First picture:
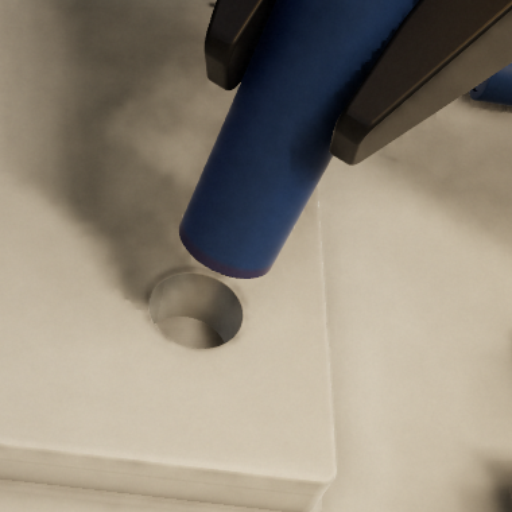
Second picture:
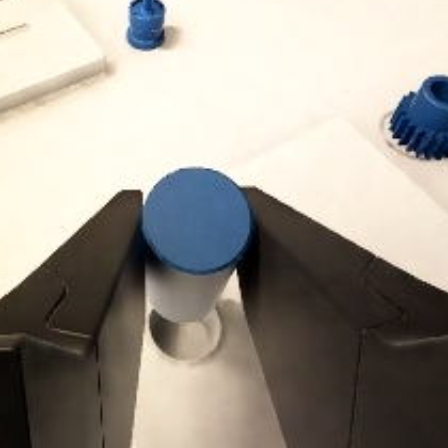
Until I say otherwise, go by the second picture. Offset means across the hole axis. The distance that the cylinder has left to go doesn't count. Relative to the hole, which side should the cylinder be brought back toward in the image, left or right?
Right

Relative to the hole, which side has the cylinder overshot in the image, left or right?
Left

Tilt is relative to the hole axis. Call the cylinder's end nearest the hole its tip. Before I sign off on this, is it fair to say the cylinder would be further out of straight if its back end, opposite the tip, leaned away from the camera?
No

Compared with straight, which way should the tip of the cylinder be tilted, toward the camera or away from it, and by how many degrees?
Toward the camera, 15°
